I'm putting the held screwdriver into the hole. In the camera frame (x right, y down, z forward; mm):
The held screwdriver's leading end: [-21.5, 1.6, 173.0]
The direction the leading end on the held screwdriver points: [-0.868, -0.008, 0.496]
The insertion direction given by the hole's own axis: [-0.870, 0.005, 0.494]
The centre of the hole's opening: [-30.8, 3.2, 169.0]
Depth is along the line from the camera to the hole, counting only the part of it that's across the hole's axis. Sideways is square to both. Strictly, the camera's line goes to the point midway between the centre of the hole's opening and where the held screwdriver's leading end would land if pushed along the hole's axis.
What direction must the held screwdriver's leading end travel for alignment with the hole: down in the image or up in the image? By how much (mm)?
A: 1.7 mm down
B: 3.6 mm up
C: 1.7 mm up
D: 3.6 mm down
A
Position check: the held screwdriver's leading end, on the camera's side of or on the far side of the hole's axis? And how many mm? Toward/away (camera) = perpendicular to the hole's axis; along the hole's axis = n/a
8.1 mm to the far side
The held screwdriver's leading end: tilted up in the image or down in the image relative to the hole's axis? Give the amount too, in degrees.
1° up
